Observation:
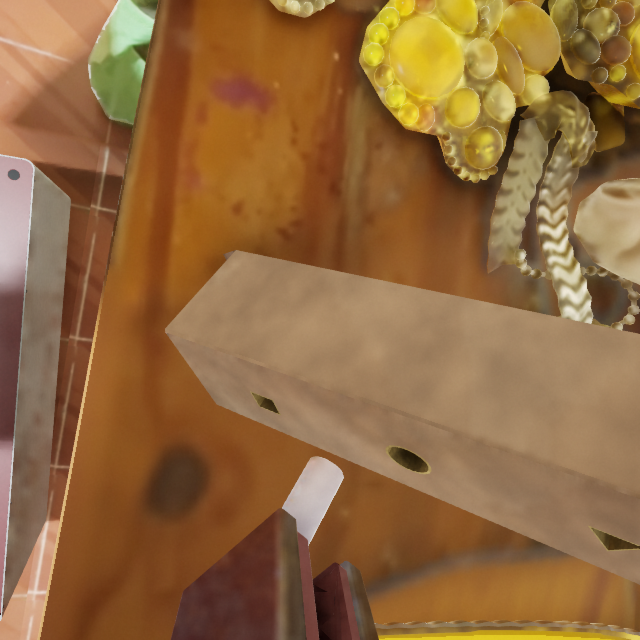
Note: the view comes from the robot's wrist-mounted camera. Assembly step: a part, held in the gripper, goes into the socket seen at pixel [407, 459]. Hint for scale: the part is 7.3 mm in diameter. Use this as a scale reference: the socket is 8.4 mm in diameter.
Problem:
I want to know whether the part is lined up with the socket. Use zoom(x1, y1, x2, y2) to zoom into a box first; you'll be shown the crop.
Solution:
zoom(240, 360, 480, 600)
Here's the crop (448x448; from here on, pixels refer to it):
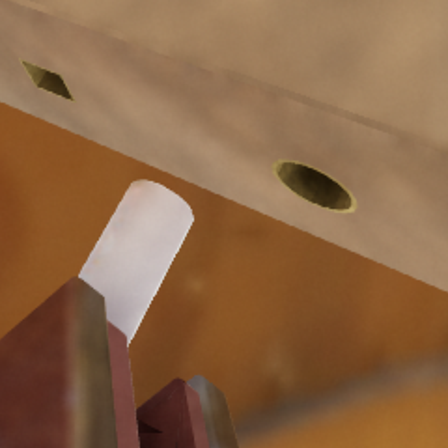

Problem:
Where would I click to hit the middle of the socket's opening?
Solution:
(313, 186)

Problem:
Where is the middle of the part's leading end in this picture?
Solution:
(164, 197)

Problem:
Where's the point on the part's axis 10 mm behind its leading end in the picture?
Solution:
(115, 287)

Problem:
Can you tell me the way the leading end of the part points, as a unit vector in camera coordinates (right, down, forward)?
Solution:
[0.49, -0.71, 0.51]

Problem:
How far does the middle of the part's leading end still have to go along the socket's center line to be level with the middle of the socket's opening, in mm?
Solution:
8.4 mm

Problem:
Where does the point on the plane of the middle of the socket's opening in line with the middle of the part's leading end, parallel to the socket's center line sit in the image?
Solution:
(201, 129)

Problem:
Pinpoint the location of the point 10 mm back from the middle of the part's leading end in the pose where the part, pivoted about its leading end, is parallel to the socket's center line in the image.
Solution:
(115, 287)

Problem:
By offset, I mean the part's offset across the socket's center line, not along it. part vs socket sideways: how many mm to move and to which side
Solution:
12.8 mm, right

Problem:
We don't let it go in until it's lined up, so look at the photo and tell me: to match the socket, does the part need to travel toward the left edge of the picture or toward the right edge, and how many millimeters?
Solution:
Toward the right edge, 12.8 mm

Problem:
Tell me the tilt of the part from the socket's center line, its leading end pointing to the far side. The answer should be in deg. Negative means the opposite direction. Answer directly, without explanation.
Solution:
0
